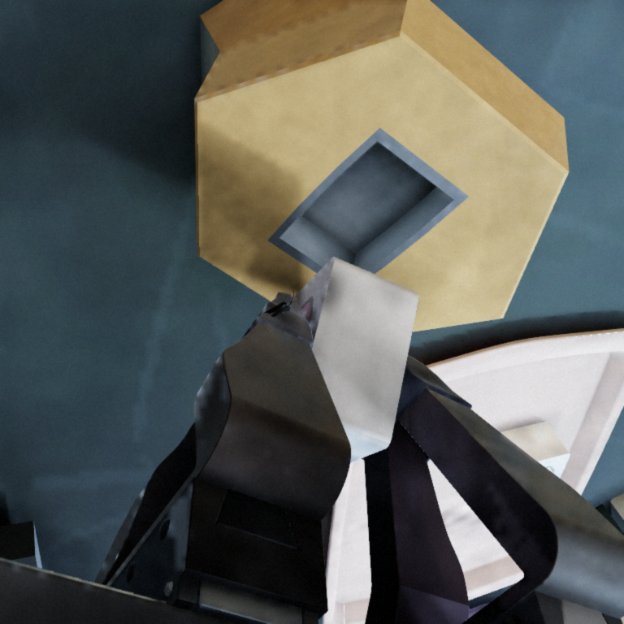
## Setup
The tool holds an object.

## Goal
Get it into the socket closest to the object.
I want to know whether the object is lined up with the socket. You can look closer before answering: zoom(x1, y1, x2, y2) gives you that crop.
zoom(160, 120, 510, 470)
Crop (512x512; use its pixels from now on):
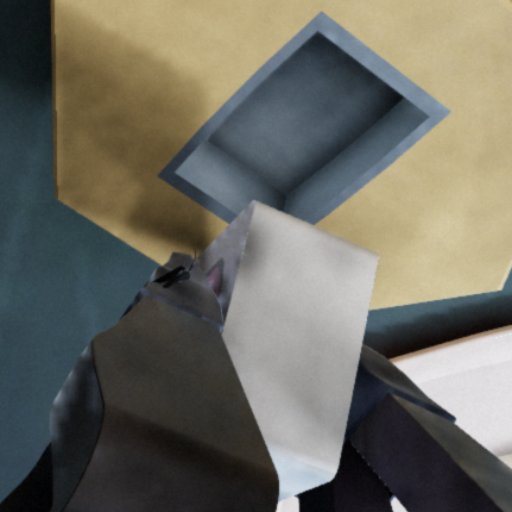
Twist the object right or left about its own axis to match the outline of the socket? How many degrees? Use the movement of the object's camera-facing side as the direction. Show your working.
Across its leading end, its midline runs from (211, 242) to (325, 289)
Matched to the socket, that would run from (217, 238) to (319, 292)
So it's rolled about 10° left
Final answer: 10° right
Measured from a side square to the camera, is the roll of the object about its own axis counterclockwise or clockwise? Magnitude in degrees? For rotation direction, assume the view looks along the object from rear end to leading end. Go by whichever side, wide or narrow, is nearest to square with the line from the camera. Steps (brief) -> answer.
Across its leading end, its midline runs from (211, 242) to (325, 289)
Square to the camera, that would run from (207, 250) to (332, 281)
So it's rolled about 18° clockwise
Final answer: 18° clockwise
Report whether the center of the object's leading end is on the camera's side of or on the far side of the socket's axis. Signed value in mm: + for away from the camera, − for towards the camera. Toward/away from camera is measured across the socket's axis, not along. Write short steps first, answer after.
Leading end at (269, 266), socket at (295, 145)
Gap along the axis ≈ 13.4 mm
Pushed straight in, it lands at (281, 210)
Its miss has a component of 66.3 px away from the camera
Scale that way ≈ 4.49 px/mm
Offset = 66.3 / 4.49 = 14.8 mm
Final answer: 14.8
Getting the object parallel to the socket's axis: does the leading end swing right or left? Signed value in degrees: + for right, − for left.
-1
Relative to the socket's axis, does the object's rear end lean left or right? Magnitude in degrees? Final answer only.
1° left
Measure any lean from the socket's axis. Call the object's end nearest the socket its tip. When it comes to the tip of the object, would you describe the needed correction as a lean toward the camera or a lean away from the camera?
Away
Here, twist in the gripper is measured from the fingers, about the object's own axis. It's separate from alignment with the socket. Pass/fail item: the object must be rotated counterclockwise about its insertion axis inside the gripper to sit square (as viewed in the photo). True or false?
False
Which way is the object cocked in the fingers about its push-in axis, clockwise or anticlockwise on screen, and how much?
anticlockwise, 7°
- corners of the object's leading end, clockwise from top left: (257, 195), (380, 248), (279, 322), (174, 280)
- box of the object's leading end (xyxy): [174, 195, 380, 322]
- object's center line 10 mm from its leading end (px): (256, 320)
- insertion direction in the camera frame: [0.18, -0.72, 0.67]
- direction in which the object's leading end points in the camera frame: [0.23, -0.87, 0.44]
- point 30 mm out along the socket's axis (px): (266, 279)
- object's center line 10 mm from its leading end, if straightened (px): (260, 311)
